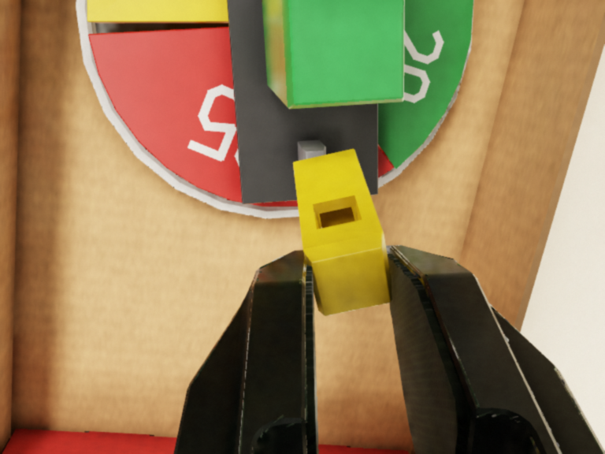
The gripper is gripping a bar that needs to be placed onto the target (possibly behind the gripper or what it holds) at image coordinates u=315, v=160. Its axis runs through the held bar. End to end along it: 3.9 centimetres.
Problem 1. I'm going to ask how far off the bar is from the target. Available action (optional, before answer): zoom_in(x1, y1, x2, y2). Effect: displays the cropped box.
zoom_in(250, 90, 400, 240)
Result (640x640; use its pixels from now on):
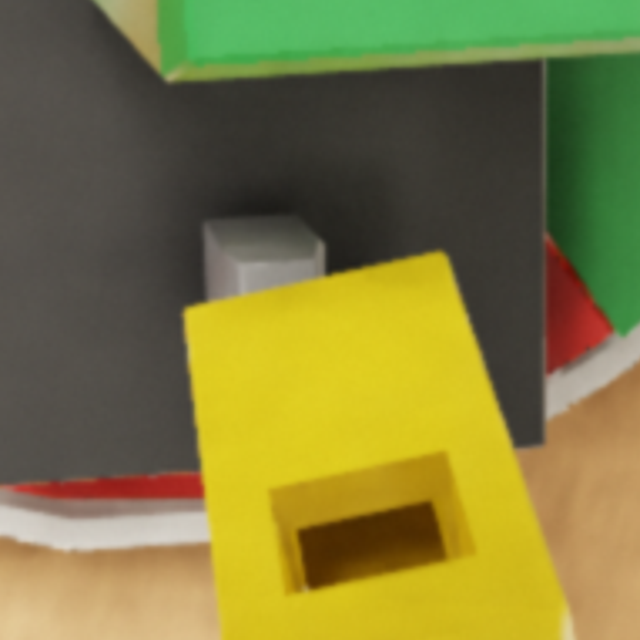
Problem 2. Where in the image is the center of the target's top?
(279, 300)
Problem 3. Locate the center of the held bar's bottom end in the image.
(337, 394)
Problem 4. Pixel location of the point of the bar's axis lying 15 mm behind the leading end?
(369, 534)
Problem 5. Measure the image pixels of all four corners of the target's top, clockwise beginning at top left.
(231, 257), (324, 251), (326, 343), (235, 349)
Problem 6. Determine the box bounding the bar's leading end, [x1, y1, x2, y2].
[182, 247, 486, 533]
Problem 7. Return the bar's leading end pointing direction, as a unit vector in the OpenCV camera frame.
[-0.06, -0.51, 0.86]
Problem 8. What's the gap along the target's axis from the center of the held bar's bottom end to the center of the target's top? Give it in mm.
Unclear from nearly end-on: roughly 15 to 32 mm. A look from the side would help.
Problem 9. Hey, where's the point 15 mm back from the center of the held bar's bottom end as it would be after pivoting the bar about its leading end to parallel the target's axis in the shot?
(389, 467)
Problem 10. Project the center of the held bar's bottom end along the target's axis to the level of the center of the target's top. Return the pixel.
(275, 308)
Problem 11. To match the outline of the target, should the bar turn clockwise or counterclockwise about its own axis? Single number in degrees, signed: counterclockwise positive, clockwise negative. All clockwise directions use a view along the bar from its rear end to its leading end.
-11
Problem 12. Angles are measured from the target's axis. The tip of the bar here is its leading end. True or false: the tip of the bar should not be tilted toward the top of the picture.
True
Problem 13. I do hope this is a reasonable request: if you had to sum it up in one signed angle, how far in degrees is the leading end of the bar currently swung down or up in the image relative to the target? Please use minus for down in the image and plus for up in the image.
+13°
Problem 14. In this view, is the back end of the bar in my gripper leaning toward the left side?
Yes
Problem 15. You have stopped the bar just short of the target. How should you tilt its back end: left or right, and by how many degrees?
Right, 3°
